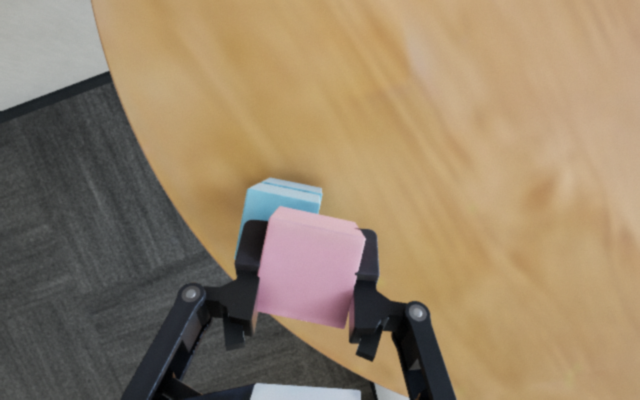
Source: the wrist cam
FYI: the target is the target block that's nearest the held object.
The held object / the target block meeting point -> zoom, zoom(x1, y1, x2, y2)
zoom(160, 60, 430, 330)
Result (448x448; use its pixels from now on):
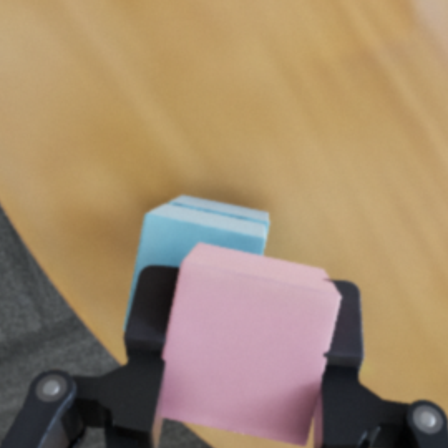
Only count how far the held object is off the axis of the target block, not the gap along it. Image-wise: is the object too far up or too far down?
Too far down
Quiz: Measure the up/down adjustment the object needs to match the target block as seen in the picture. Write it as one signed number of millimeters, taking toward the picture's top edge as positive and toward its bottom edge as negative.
+6.0 mm
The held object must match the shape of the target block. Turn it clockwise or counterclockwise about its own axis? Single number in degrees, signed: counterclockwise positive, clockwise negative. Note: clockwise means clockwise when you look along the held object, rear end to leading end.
0
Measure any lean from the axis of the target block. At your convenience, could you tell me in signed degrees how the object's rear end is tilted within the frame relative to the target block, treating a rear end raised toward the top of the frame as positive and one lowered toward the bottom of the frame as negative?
+2°
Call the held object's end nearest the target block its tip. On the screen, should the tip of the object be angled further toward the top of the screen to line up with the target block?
Yes
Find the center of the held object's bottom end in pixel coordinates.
(247,317)
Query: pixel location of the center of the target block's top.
(193,285)
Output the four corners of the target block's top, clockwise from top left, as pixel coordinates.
(143,212), (267,237), (241,356), (121,332)
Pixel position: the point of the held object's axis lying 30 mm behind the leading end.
(244,355)
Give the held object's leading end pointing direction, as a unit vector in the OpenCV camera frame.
[-0.01, -0.10, 1.00]
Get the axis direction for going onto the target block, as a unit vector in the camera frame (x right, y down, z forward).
[-0.01, -0.12, 0.99]
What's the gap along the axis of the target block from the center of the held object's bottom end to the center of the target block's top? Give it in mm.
Unclear when looking along the axis: about 0 to 17 mm. A side view would help.
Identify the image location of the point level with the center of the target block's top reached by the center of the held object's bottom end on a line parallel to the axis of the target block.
(248,309)
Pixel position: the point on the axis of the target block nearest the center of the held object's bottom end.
(190,292)
